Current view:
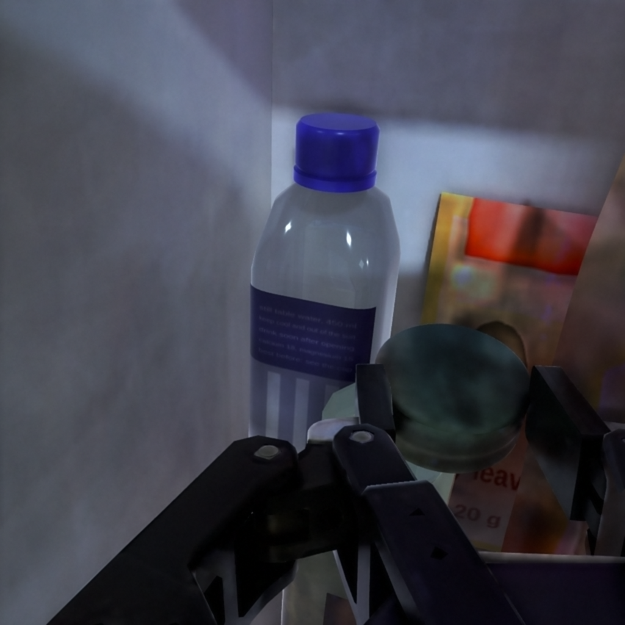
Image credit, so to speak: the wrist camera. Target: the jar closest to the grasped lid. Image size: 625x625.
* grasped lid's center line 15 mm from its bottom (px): x=451, y=373
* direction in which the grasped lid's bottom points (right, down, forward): [-0.03, 0.79, 0.62]
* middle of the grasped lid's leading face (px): x=442, y=410
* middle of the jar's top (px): x=386, y=417
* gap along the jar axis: 6.7 mm

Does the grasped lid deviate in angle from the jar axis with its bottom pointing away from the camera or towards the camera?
away

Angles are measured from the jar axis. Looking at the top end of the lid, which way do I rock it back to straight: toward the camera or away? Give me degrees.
Away from the camera, 9°
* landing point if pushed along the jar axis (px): x=439, y=428
